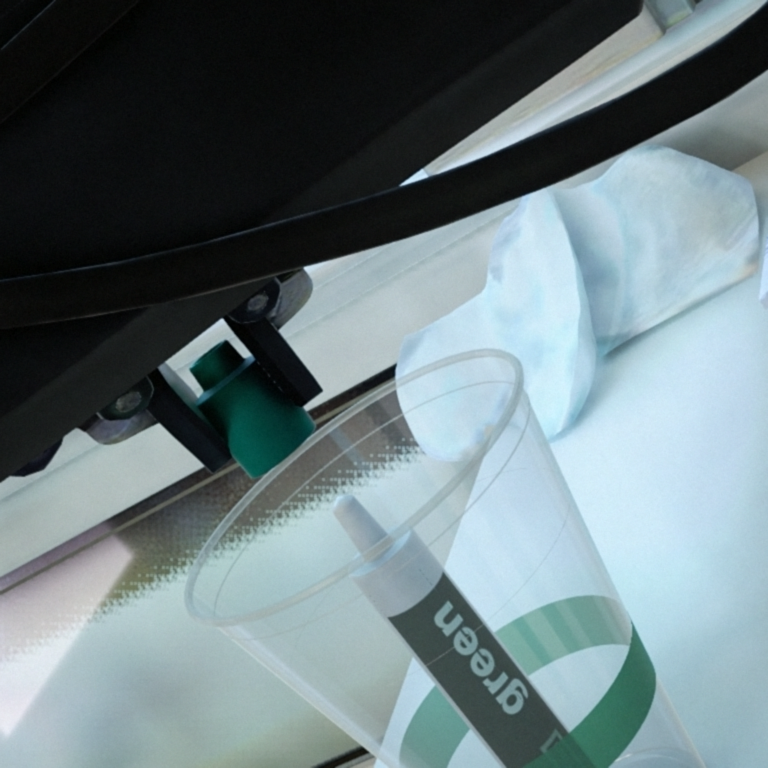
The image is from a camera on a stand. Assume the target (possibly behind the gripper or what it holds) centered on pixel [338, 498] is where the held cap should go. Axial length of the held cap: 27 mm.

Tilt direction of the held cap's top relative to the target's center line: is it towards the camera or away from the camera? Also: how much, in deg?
7° away

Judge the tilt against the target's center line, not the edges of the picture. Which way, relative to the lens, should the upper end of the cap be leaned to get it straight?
Toward the lens

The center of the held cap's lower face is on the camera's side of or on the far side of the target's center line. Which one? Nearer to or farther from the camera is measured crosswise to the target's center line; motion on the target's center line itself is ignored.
Camera's side

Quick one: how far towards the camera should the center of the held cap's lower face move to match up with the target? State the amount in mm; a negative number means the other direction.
-4.7

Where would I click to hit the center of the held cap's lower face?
(285, 452)

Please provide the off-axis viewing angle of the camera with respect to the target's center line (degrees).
72

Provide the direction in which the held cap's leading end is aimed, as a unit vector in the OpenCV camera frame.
[0.60, 0.79, 0.15]

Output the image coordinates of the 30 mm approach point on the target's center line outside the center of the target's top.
(257, 394)

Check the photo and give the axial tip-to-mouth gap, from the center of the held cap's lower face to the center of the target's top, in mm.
17.2

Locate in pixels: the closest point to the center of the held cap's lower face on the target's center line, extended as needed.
(292, 439)

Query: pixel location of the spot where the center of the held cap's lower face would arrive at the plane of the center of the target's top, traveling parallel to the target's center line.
(331, 512)

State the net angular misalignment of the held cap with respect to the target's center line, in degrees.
7
